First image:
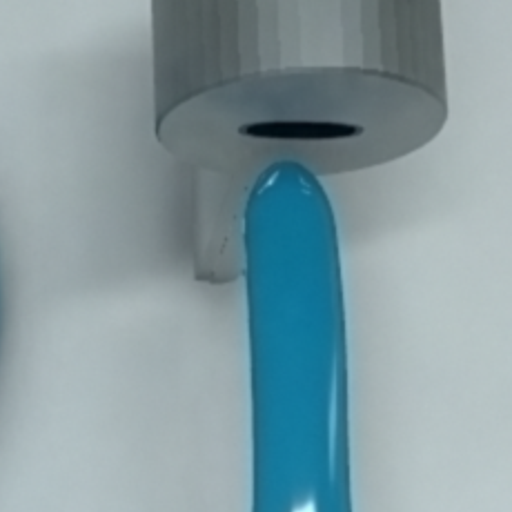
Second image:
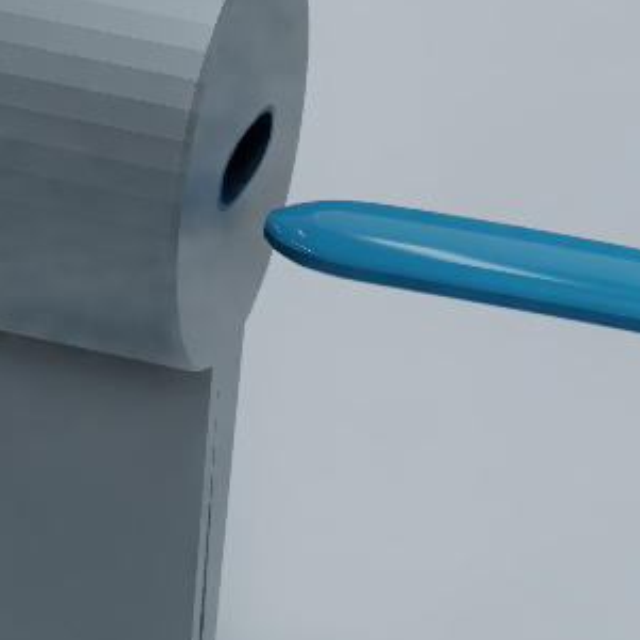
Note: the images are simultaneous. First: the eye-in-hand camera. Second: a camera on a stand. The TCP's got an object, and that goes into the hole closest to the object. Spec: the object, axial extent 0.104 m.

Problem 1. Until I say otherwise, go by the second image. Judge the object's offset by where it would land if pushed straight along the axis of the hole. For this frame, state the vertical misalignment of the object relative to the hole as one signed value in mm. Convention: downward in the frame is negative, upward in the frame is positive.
-5 mm
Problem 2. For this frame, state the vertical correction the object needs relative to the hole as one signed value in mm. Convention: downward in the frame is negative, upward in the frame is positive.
+5 mm
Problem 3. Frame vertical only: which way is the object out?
Toward the bottom
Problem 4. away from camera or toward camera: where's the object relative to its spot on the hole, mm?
away from camera, 1 mm
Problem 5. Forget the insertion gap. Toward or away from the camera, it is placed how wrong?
Too far away from the camera
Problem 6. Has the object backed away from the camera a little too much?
Yes
